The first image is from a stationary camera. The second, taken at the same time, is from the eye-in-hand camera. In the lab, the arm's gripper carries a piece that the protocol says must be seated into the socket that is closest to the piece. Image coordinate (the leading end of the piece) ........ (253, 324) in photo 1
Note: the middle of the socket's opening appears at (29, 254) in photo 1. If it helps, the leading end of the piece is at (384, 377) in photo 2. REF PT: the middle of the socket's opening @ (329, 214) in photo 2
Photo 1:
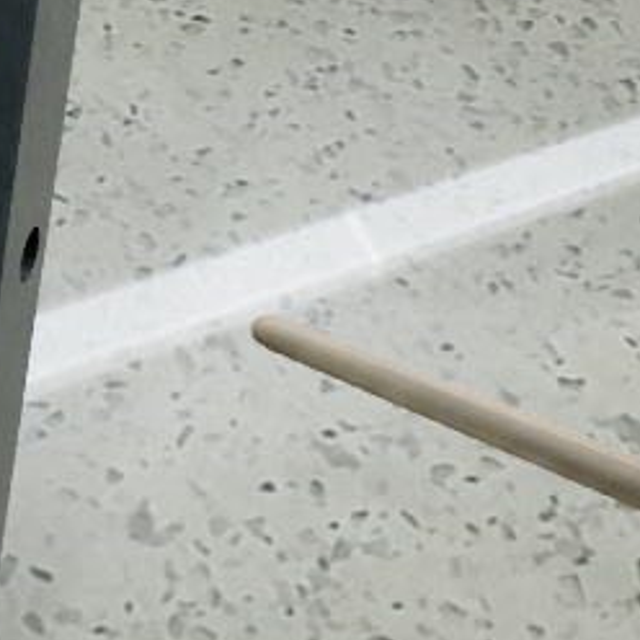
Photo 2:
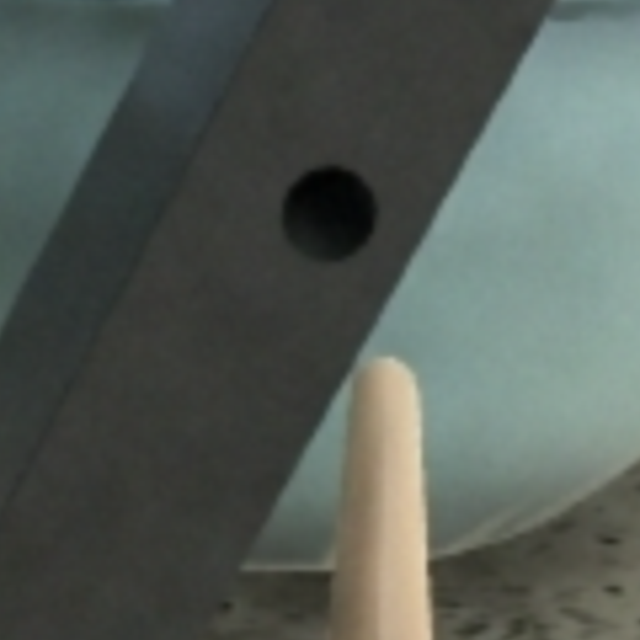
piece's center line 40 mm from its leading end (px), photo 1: (606, 469)
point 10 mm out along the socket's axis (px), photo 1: (125, 280)
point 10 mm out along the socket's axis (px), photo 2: (350, 268)
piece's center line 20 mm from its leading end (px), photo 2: (381, 529)
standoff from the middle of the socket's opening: 23.6 mm
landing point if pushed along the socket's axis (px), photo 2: (329, 237)
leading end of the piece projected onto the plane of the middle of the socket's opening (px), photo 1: (30, 263)
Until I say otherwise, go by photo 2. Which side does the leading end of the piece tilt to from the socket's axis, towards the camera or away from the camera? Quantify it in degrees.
away, 3.4 degrees
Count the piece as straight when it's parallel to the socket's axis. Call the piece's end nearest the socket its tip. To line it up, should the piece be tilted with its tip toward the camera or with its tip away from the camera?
Tilt it 3.4° with its tip toward the camera.
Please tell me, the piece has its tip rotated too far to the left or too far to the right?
Too far to the right.
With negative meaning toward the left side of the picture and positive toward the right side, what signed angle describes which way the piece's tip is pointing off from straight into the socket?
+8.1°
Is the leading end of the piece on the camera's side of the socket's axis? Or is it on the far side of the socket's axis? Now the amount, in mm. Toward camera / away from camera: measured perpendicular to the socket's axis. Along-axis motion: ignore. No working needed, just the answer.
far side, 1.4 mm
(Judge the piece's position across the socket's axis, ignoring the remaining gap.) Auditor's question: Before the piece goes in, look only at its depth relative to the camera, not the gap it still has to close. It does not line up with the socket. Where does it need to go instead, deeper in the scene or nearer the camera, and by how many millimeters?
Nearer the camera, 1.4 mm
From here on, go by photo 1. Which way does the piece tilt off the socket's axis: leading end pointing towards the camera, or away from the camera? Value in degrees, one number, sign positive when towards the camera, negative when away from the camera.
-5.3
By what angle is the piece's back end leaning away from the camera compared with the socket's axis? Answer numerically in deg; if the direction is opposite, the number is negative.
-5.3
